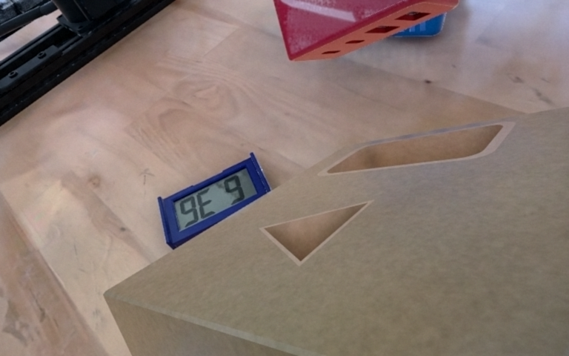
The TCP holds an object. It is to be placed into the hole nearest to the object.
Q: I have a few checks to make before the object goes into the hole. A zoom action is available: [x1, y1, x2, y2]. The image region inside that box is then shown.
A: [190, 0, 540, 350]
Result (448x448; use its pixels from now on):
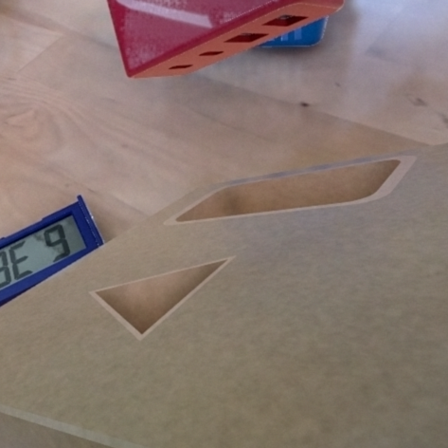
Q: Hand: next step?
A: Swing the object's rear end 6.9 degrees nearer to the camera, pivoting on its leading end. Shift the object 0.3 cm to the right and 0.3 cm nearer to the camera. Then guide it straight in.
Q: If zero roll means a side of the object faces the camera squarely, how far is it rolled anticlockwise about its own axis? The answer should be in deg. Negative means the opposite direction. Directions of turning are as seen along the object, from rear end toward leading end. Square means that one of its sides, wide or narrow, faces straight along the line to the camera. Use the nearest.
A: -29.3
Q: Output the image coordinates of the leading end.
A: (228,46)
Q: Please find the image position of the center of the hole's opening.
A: (280,192)
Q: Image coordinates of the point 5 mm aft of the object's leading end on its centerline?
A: (223,24)
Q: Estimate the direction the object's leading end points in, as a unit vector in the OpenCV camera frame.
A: [0.26, 0.96, 0.10]
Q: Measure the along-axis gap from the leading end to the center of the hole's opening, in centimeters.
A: 3.5 cm
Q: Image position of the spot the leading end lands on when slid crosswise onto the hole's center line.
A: (240,40)
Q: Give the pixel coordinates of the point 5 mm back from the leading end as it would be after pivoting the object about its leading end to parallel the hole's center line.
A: (222,23)
